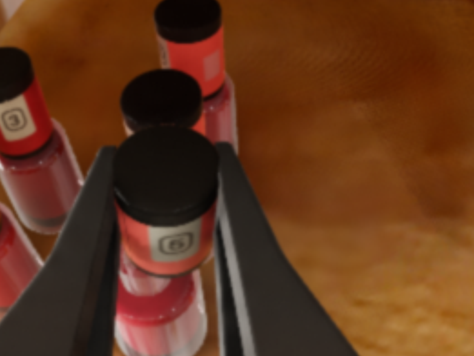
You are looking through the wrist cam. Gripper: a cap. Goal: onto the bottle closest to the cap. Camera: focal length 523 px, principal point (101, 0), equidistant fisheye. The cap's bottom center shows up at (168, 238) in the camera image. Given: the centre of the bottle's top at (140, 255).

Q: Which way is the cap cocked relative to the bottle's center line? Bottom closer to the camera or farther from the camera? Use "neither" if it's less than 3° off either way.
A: Farther
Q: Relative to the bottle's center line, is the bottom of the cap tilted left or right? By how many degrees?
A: 3° left
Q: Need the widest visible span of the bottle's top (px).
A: 53
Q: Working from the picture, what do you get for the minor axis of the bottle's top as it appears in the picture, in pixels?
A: 44
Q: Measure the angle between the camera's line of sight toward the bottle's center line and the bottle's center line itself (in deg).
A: 30
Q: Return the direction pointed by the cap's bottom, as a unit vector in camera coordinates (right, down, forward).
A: [0.12, 0.80, 0.59]
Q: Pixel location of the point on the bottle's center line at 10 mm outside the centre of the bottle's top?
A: (135, 234)
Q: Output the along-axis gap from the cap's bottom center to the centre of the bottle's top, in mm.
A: 4
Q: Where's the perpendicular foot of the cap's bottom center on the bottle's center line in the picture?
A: (138, 247)
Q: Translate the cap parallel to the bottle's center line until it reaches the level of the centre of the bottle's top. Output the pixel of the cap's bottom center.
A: (169, 246)
